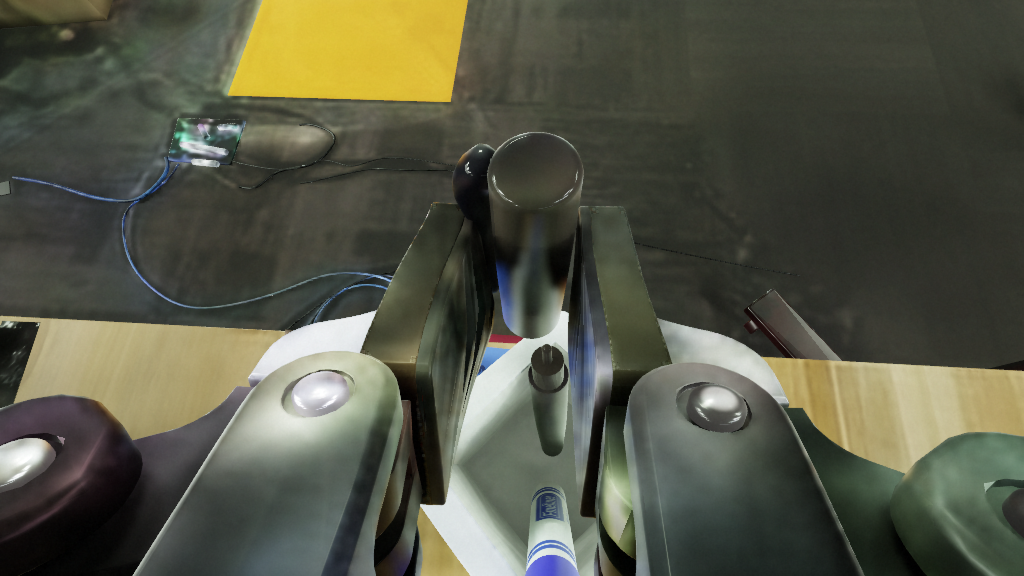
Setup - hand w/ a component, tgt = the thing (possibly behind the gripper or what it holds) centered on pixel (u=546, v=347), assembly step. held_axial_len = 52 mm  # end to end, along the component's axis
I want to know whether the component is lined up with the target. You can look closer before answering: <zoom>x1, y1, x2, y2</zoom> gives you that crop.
<zoom>440, 230, 600, 390</zoom>
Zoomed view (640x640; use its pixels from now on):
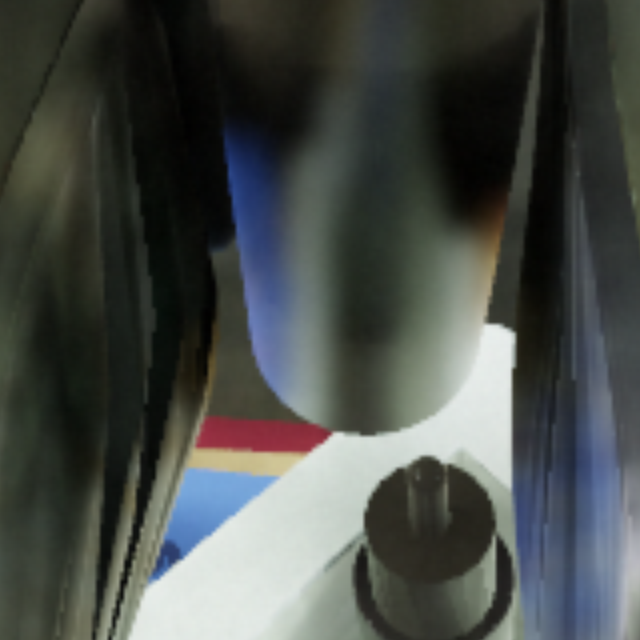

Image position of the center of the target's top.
x=427, y=470

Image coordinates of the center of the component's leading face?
x=366, y=327

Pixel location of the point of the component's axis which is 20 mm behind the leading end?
x=368, y=178

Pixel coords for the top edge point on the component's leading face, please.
x=364, y=220

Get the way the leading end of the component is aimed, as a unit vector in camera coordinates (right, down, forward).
[0.03, 0.37, 0.93]

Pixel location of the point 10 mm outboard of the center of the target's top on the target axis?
x=430, y=430

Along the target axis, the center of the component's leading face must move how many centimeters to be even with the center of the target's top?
Unclear when looking along the axis: roughly 1.9 to 3.3 cm. A look from the side would settle it.

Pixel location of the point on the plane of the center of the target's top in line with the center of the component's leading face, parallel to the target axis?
x=369, y=443

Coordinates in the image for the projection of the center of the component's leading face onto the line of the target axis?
x=436, y=358

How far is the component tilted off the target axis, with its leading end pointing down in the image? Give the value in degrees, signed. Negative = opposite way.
+1

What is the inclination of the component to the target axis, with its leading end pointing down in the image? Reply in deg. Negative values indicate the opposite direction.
+1

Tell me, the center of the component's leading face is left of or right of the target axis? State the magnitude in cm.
0.4 cm left

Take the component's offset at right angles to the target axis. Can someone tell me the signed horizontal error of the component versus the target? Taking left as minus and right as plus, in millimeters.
-4 mm

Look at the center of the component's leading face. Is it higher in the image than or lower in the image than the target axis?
Higher

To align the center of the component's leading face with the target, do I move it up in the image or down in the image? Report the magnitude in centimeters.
0.2 cm down

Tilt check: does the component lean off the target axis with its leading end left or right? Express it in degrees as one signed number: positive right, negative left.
-1
